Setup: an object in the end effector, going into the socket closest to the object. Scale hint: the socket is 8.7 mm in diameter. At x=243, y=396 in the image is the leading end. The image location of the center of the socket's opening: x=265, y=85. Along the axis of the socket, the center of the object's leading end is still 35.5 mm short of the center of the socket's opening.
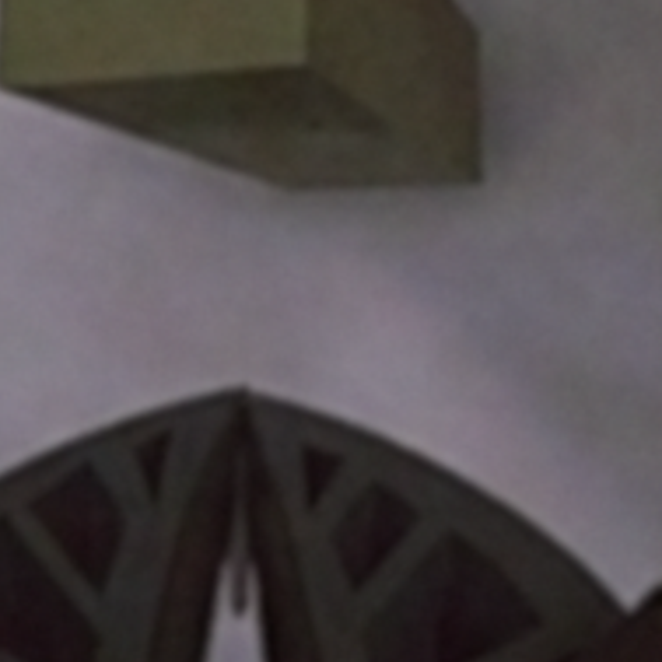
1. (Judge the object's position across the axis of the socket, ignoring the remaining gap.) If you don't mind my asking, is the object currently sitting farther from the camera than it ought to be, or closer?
closer
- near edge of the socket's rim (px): x=265, y=77
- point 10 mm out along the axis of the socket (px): x=263, y=170
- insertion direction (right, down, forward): [0.02, -0.99, 0.12]
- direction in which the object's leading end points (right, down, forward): [0.02, -0.99, 0.12]
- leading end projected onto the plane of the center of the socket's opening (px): x=248, y=72
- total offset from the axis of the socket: 6.9 mm
